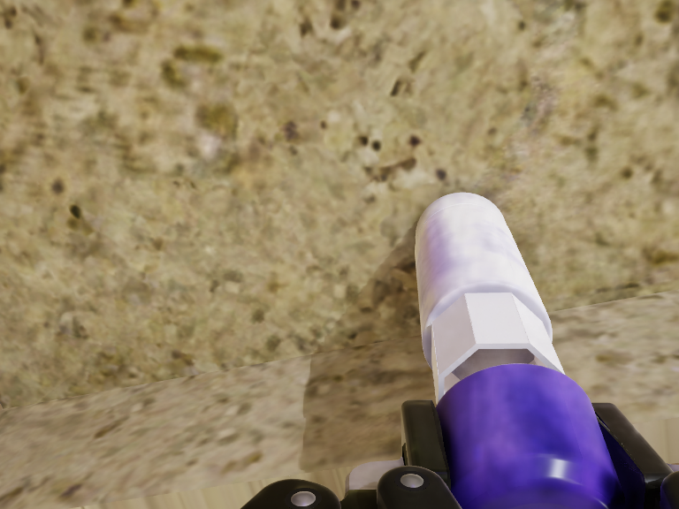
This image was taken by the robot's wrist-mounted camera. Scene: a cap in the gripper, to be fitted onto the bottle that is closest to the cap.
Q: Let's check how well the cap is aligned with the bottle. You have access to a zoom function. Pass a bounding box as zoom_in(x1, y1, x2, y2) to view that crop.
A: zoom_in(330, 209, 630, 509)
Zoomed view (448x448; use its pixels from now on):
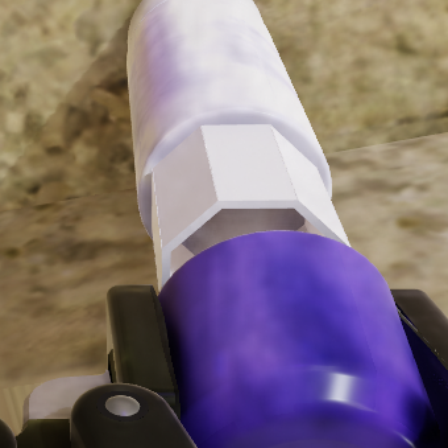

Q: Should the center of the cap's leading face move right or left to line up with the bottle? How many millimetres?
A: 0.5 mm left

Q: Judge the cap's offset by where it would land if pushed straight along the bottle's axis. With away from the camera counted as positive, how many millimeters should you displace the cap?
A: -1.8 mm

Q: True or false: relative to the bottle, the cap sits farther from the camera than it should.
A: True

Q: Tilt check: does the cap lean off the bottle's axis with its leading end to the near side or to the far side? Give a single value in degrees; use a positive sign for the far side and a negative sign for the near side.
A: -10

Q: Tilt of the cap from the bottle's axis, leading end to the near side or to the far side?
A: Near side
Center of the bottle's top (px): [255, 280]
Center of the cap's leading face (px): [268, 315]
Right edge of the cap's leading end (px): [388, 291]
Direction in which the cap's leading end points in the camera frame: [0.03, -0.53, 0.85]
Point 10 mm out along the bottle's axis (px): [265, 318]
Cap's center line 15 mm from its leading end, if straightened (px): [285, 379]
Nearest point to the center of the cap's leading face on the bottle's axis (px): [262, 306]
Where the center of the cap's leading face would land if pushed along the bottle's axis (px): [261, 289]
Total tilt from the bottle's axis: 10 deg
